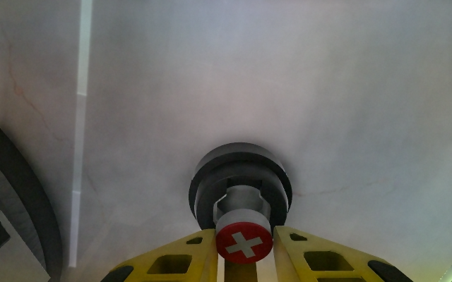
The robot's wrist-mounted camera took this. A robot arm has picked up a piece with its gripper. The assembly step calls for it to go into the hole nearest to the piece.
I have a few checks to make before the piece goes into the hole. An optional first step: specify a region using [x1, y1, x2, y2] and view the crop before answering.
[190, 160, 310, 280]
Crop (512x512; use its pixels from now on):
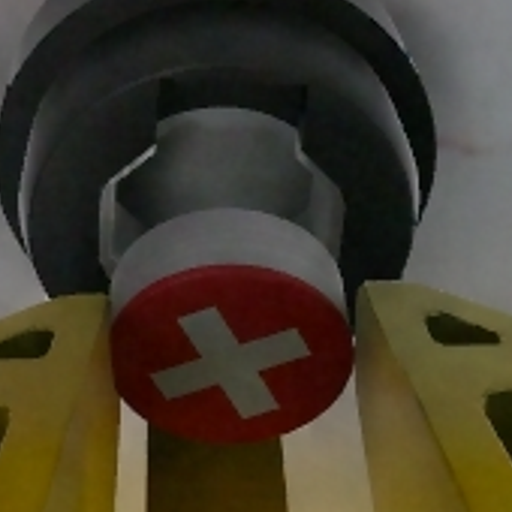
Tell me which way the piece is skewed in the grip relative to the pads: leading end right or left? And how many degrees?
0°
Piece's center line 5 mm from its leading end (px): (228, 336)
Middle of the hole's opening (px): (221, 220)
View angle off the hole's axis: 37°
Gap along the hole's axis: 11.8 mm
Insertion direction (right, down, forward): [0.00, -0.35, 0.94]
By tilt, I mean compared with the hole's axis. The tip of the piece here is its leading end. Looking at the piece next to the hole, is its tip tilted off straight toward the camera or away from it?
Its tip is tilted off toward the camera.
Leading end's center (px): (225, 294)
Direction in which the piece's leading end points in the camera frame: [0.02, -0.45, 0.89]
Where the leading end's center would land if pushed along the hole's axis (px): (218, 216)
